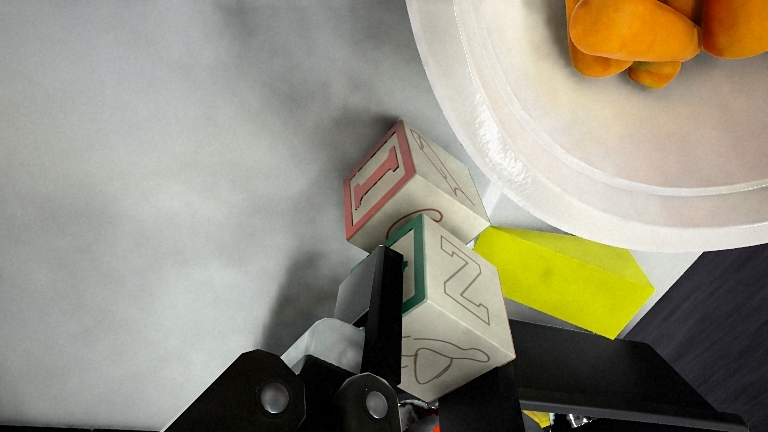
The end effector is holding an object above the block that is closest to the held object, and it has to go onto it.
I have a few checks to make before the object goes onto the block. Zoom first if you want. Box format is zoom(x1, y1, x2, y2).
zoom(250, 120, 520, 390)
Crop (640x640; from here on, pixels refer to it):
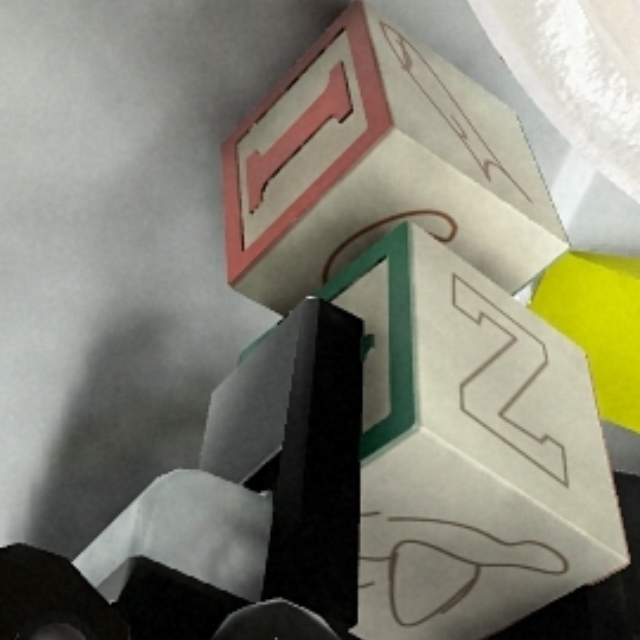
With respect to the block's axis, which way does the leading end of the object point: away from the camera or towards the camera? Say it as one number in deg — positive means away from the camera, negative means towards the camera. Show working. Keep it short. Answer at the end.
If it were straight, the object would be seen about 47° from end-on
It's seen about 46° from end-on
Its tail end leans 47 - 46 = 1° towards the camera, so its leading end points away from the camera
Answer: 1
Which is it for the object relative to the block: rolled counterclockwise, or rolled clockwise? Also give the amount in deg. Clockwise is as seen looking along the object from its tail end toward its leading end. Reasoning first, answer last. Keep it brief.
Across its leading end, its midline runs from (330, 410) to (502, 287)
Matched to the block, that would run from (332, 411) to (500, 286)
So it's rolled about 1° clockwise
Answer: Clockwise, 1 deg
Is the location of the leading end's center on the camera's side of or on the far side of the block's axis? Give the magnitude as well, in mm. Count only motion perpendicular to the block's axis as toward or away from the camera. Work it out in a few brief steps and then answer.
Leading end at (411, 352), block at (401, 268)
Gap along the axis ≈ 6.1 mm
Pushed straight on, it lands at (403, 317)
Its miss has a component of 48.1 px away from the camera
Scale that way ≈ 5.81 px/mm
Offset = 48.1 / 5.81 = 8.3 mm
Answer: Far side, 8.3 mm
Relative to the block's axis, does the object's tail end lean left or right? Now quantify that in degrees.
Left, 7 deg
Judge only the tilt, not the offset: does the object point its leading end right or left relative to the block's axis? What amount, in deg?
Right, 7 deg
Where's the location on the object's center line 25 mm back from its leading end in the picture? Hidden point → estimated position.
(418, 525)
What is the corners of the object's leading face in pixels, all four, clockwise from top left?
(237, 352), (408, 216), (588, 351), (414, 463)
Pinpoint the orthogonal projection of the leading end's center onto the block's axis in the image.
(409, 303)
